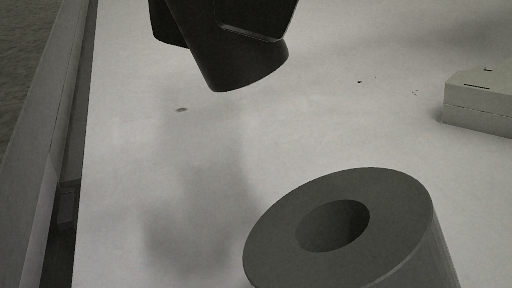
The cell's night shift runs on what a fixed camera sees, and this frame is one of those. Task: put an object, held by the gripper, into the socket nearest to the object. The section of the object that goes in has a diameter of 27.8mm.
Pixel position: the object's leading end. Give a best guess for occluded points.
(250,72)

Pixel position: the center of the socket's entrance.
(331,224)

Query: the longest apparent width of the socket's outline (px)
79 px

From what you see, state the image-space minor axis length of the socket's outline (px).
47 px

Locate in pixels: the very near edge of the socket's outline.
(342,247)

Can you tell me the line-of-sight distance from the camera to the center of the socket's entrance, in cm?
18.6 cm

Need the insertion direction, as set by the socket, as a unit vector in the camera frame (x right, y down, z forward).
[0.40, 0.82, 0.40]

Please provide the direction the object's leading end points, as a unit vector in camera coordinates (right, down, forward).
[0.40, 0.82, 0.41]

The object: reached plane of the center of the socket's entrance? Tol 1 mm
No

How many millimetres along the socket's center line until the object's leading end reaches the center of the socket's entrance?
63.4 mm

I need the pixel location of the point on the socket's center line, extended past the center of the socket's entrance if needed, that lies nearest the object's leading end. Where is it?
(261,70)

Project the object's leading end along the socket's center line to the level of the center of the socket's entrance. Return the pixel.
(320,224)

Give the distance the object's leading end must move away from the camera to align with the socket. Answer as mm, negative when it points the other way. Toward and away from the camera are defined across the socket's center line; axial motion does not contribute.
-3.1

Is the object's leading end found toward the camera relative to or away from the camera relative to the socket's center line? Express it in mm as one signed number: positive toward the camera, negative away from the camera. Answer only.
-3.1
